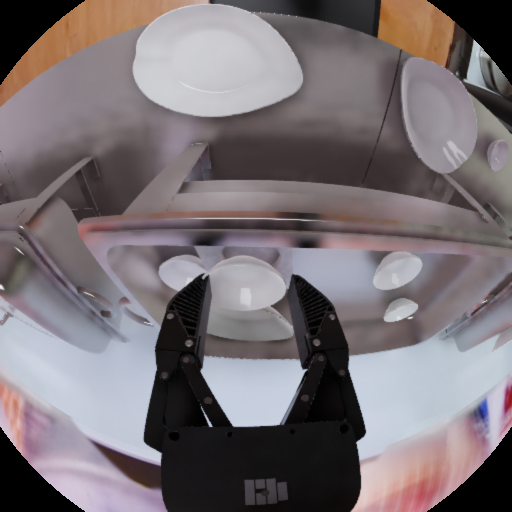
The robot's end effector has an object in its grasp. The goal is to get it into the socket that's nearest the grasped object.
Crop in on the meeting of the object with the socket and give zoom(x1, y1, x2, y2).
zoom(200, 190, 320, 310)
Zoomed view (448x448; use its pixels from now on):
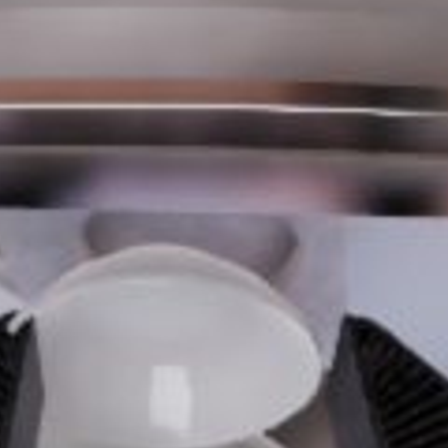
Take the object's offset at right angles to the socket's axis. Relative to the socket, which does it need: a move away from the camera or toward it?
away
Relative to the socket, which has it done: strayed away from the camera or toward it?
toward
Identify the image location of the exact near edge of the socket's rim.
(195, 181)
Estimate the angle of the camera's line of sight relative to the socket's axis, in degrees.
50
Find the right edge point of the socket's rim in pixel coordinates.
(300, 271)
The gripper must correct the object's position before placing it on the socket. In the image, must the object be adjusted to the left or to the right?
To the right
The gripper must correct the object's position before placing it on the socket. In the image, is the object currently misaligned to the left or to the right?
To the left
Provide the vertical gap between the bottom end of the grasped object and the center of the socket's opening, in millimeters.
14.3
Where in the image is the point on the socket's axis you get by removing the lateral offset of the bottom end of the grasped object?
(184, 308)
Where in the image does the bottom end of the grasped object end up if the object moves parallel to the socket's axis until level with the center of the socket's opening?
(165, 246)
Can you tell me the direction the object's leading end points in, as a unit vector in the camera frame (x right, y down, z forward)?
[-0.03, -0.76, 0.65]
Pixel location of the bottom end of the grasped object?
(161, 293)
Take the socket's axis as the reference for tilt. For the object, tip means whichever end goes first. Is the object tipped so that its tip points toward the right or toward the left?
Its tip points toward the left.
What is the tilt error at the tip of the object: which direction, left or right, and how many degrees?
Left, 3°
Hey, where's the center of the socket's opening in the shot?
(187, 262)
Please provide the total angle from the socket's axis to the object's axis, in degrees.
3
